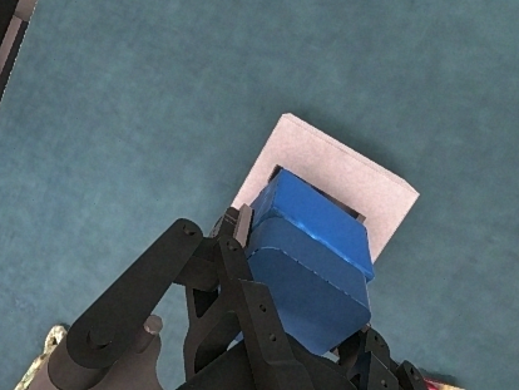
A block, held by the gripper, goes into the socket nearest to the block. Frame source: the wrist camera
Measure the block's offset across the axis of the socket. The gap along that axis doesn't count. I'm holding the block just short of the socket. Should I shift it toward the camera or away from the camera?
I should shift it away from the camera.
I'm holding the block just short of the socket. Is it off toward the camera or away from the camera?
It's off toward the camera.
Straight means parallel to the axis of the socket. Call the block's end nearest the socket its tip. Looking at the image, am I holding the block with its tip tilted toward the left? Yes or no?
Yes
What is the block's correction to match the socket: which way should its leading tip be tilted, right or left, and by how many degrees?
Right, 6 degrees
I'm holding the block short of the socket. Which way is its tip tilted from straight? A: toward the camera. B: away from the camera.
A
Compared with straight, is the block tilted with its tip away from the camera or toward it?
It's tilted with its tip toward the camera.
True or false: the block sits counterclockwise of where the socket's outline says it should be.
False.
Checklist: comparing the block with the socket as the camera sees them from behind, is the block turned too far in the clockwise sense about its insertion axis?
Yes
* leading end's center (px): [293, 230]
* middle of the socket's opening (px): [295, 232]
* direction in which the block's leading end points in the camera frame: [0.10, -0.38, 0.92]
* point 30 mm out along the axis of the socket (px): [289, 253]
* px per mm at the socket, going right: 1.5
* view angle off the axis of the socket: 24 degrees
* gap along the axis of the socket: 15.7 mm
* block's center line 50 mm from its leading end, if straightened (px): [280, 274]
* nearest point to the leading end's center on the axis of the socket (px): [292, 242]
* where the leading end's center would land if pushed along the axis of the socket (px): [295, 220]
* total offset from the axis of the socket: 8.1 mm
